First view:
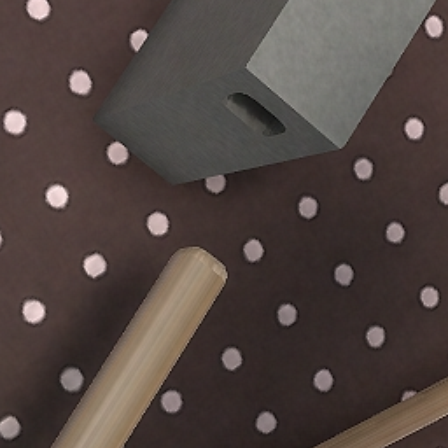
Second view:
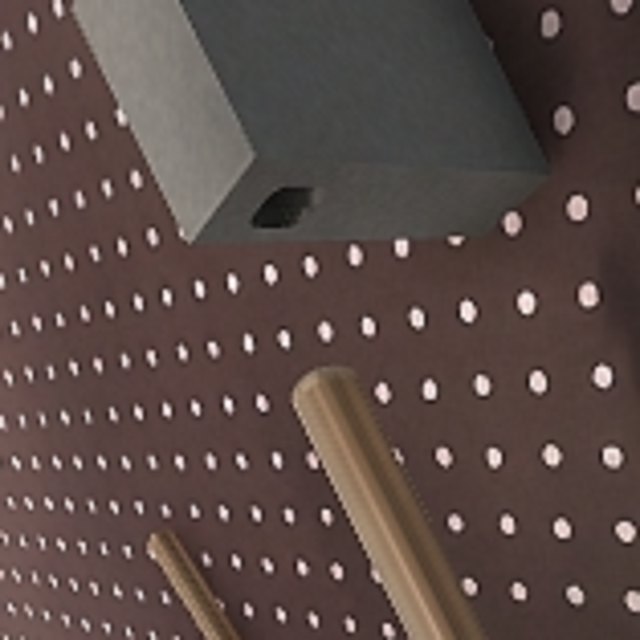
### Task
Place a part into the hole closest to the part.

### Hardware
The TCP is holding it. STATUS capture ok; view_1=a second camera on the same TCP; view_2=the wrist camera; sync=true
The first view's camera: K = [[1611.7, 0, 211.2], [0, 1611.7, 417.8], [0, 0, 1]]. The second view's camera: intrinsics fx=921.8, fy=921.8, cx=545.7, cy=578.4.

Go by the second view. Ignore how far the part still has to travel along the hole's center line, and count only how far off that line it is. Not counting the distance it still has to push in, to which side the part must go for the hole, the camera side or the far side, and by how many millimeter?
To the far side, 7.6 mm.
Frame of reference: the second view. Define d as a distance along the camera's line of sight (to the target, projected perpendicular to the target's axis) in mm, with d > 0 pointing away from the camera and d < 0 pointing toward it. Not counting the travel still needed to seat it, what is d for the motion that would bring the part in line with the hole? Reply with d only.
7.6
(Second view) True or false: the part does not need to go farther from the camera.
False
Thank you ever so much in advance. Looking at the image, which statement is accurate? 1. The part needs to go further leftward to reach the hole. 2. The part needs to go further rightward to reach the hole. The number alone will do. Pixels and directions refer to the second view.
2
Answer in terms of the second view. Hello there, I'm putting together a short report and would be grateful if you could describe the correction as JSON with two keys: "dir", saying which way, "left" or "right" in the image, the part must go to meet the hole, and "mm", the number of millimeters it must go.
{"dir": "right", "mm": 5.4}
